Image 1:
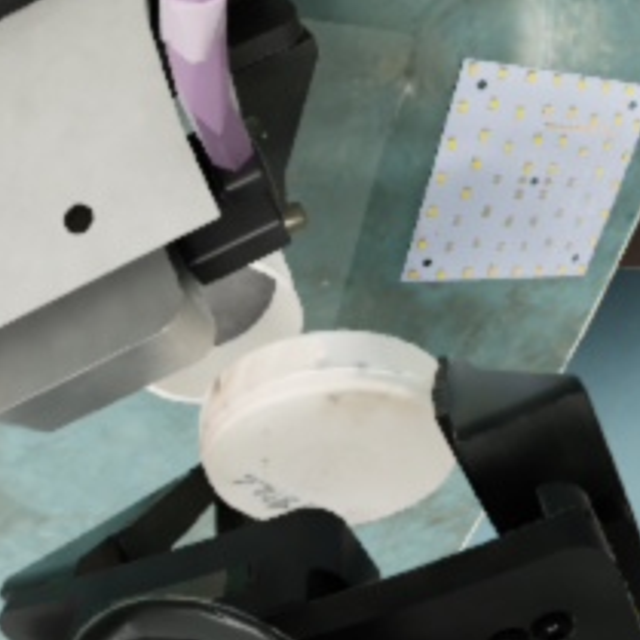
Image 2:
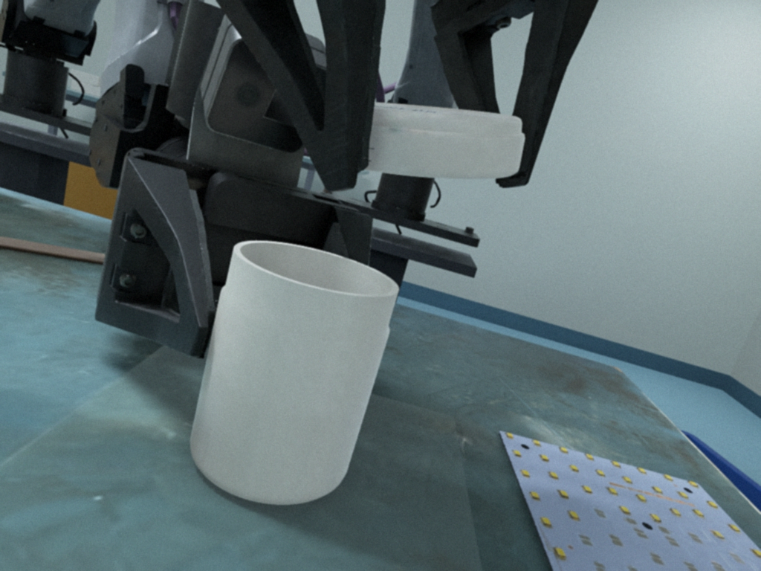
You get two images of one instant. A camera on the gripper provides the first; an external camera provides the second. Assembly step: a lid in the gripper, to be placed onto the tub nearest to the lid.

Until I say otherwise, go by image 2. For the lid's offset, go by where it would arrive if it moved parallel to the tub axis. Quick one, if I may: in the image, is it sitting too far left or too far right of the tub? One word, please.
right

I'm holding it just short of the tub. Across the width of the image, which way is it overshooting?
To the right.
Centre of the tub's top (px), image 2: (318, 266)
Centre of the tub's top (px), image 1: (211, 335)
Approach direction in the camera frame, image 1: [-0.36, -0.51, 0.78]
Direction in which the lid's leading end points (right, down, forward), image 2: [-0.08, 0.93, 0.35]
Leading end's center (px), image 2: (416, 161)
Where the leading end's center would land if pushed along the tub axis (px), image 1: (285, 317)
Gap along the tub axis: 3.94 cm

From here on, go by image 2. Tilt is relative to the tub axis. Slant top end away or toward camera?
away
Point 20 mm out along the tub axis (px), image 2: (334, 205)
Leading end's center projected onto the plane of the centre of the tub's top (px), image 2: (382, 280)
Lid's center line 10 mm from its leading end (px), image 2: (419, 128)
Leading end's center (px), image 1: (327, 415)

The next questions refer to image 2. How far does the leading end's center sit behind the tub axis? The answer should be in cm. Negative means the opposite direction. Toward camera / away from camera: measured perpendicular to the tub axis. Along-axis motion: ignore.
0.52

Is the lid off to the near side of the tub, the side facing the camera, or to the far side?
far
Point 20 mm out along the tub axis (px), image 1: (226, 384)
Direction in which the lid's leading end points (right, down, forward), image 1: [-0.15, -0.60, 0.79]
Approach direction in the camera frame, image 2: [-0.27, 0.94, 0.23]
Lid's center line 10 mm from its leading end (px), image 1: (332, 448)
